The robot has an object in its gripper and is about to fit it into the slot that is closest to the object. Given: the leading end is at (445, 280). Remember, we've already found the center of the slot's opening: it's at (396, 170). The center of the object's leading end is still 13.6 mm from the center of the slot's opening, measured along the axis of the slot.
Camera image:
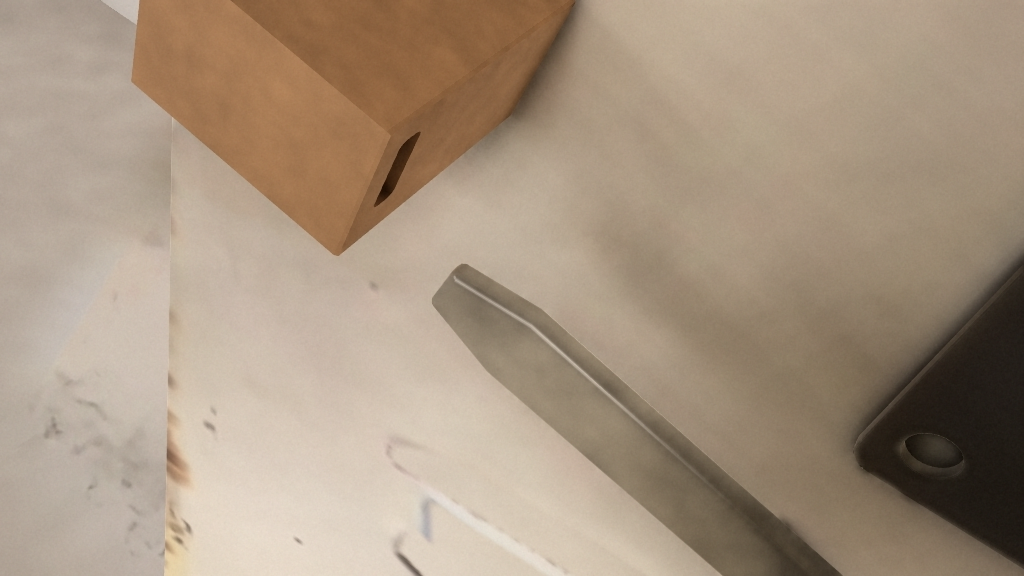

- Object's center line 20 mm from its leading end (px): (573, 393)
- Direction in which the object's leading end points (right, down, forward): [-0.75, -0.66, 0.00]
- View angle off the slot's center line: 76 deg
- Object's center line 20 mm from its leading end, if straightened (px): (576, 392)
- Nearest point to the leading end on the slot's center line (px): (481, 242)
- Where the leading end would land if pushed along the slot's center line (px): (357, 206)
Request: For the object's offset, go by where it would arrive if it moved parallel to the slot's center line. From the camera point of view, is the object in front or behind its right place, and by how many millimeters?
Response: In front, 3.1 mm
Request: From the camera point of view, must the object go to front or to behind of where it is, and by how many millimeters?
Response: To behind, 3.1 mm
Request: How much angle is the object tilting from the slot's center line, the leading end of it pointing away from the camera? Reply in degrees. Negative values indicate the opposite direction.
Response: -4
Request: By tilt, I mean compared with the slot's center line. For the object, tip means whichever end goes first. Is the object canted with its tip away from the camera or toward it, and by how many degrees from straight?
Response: Tip toward the camera, 4°
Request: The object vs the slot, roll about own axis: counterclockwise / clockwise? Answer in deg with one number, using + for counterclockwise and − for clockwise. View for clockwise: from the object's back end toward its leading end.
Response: -4
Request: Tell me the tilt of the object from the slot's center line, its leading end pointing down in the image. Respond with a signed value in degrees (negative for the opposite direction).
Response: -1
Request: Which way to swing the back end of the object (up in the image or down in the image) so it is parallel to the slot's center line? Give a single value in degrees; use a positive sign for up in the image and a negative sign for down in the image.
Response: 1
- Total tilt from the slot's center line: 4 deg
